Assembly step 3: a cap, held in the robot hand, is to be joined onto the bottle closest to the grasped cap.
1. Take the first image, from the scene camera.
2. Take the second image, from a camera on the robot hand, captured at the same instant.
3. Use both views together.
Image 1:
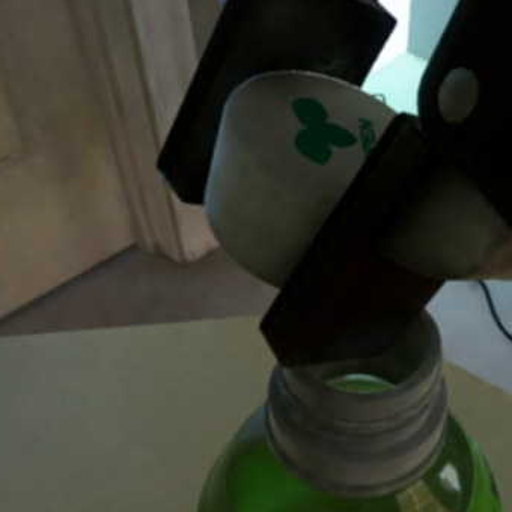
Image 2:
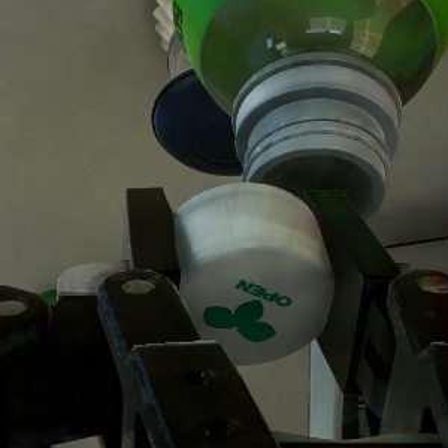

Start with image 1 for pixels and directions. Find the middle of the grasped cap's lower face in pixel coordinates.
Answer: (305, 229)
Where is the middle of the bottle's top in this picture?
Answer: (361, 338)
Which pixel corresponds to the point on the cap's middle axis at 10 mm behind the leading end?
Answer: (323, 177)
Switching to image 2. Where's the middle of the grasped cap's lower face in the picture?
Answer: (236, 245)
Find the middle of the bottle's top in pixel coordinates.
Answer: (314, 194)
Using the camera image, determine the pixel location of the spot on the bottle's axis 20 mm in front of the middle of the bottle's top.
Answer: (312, 281)
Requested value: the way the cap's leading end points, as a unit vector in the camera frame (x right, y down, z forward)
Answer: [0.01, -0.67, 0.74]
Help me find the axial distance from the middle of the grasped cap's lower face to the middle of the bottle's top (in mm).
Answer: 12.7
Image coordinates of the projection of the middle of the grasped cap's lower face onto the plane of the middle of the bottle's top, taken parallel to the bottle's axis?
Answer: (240, 193)
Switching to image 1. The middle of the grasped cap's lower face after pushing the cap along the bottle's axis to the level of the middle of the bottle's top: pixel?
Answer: (308, 289)
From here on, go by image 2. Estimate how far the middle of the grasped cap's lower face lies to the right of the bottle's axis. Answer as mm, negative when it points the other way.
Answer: -13.7
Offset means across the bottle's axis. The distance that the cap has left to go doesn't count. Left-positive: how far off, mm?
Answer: 13.7 mm
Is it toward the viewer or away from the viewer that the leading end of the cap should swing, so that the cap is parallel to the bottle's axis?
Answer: Toward
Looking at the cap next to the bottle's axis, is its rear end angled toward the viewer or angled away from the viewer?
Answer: Toward
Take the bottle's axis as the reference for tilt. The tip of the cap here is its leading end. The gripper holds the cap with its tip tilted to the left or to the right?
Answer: The tip is tilted to the left.
